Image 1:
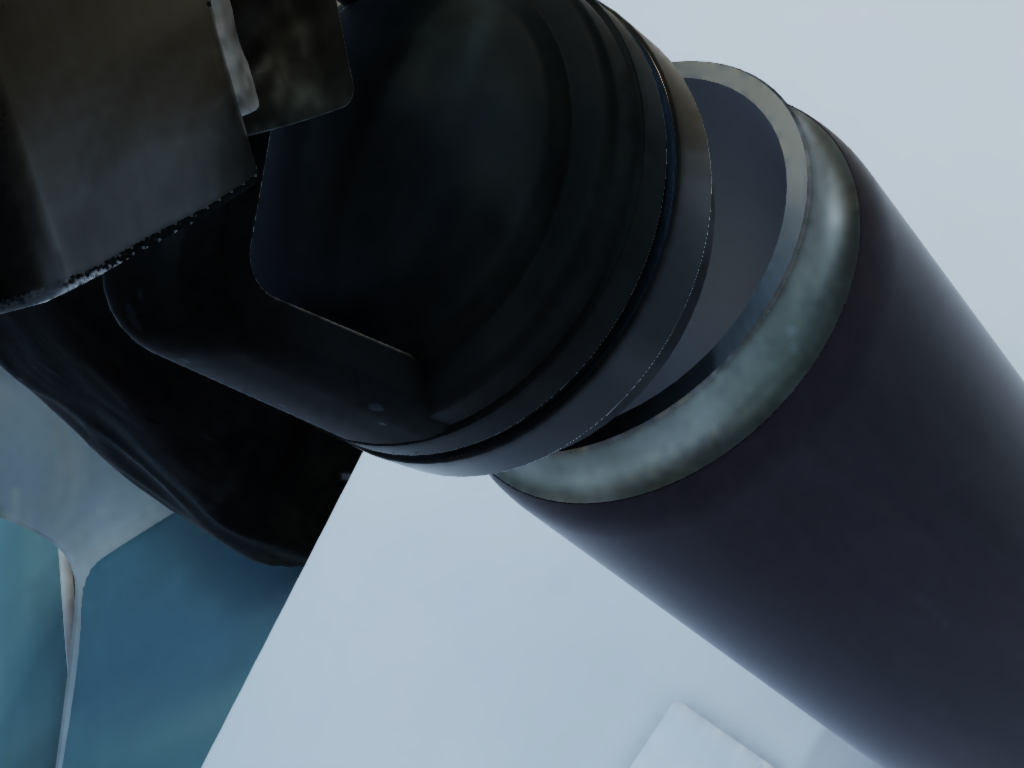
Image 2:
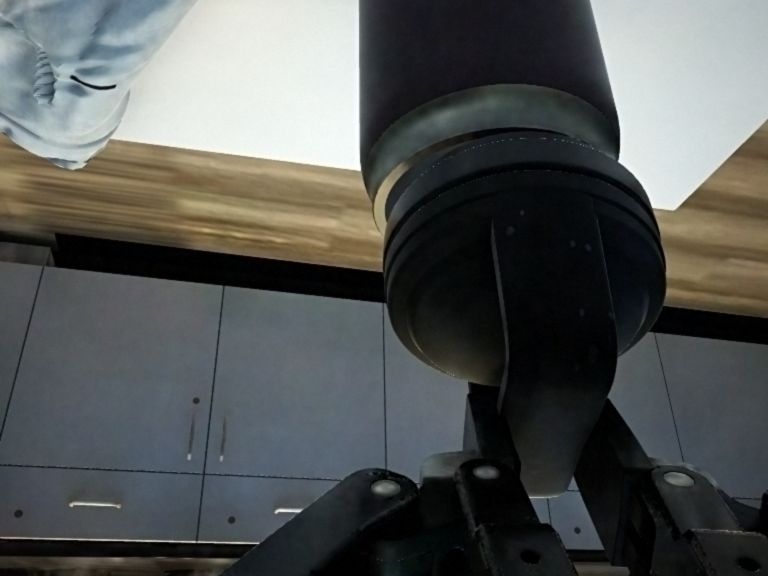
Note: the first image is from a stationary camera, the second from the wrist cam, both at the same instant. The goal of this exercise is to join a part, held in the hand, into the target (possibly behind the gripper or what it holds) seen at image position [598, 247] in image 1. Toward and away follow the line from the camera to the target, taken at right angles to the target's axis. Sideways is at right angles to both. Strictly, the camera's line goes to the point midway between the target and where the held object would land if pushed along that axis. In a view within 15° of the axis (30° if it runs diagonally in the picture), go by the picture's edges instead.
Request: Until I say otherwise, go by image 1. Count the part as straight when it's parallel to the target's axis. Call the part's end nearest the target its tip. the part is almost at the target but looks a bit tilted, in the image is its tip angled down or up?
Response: its tip is angled up.
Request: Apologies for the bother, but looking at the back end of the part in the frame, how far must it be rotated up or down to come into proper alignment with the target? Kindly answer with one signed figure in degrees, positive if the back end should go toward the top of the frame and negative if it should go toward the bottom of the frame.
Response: +8°
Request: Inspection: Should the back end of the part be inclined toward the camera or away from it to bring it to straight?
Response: The back end should be inclined 11° away from the camera.
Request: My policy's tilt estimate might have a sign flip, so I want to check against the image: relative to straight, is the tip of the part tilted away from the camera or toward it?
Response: The tip is tilted away from the camera.
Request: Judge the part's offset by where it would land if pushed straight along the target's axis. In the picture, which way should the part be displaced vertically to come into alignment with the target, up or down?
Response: Up
